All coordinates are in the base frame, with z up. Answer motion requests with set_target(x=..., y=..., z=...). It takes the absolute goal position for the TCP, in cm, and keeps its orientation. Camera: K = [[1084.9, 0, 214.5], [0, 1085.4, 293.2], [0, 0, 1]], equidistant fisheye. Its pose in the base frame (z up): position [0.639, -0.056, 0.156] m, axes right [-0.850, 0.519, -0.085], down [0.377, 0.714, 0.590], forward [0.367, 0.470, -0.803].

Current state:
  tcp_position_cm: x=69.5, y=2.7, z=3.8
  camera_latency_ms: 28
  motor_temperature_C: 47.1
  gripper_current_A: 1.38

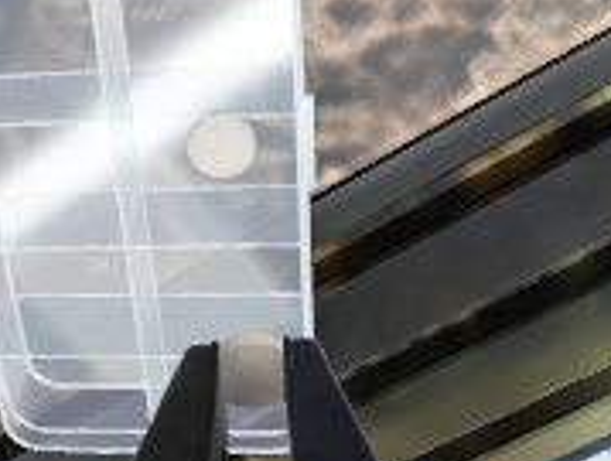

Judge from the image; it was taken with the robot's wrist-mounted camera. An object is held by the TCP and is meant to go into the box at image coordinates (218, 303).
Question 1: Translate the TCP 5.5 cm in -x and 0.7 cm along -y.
set_target(x=64.0, y=2.0, z=3.8)
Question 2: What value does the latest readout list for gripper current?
1.38 A
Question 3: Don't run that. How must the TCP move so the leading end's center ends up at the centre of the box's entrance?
set_target(x=71.1, y=3.8, z=0.2)
